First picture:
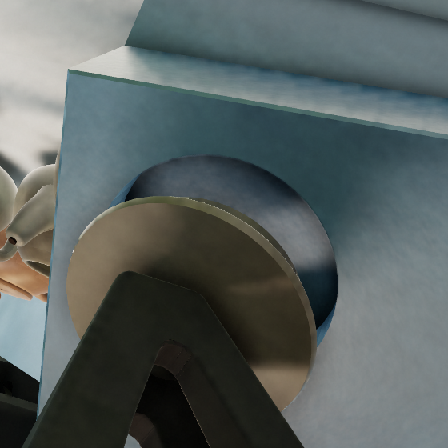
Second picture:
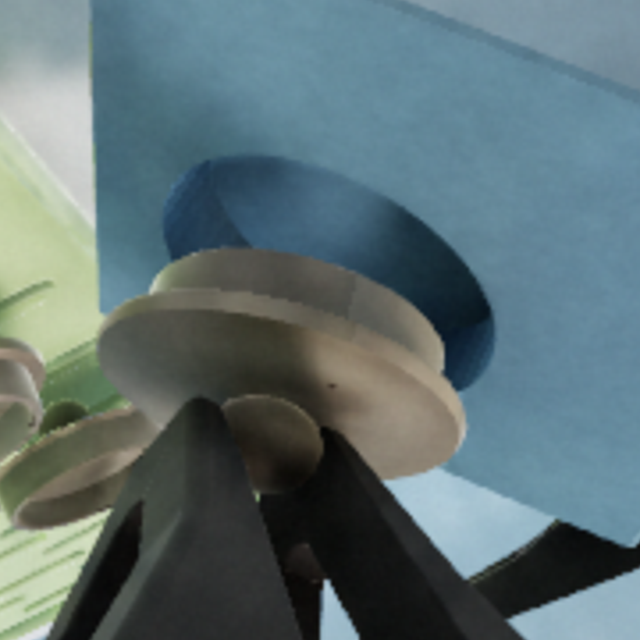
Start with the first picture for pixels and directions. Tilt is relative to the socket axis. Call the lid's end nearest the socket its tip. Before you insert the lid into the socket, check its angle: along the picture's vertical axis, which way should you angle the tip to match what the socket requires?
Down
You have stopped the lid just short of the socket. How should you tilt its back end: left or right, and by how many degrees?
Right, 7°
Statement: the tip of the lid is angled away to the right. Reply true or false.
true
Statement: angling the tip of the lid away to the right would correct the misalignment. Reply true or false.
false
